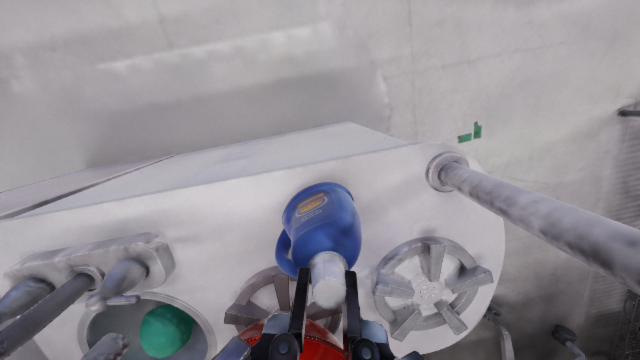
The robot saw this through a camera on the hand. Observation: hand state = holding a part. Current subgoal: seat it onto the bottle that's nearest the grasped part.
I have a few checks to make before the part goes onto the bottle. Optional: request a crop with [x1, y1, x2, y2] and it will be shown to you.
[270, 220, 370, 320]
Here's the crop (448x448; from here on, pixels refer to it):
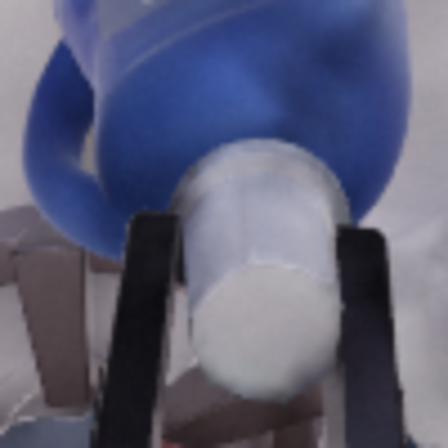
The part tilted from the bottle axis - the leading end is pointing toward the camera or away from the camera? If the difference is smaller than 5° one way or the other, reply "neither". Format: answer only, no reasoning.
Away
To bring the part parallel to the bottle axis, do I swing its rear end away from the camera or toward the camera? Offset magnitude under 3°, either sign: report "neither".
Away
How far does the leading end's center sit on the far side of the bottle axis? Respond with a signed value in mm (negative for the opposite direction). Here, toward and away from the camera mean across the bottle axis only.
+0.3
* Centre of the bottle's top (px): [257, 206]
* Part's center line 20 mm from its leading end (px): [266, 313]
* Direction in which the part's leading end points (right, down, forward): [-0.02, -0.19, 0.98]
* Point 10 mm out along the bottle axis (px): [264, 254]
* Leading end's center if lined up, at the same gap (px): [259, 219]
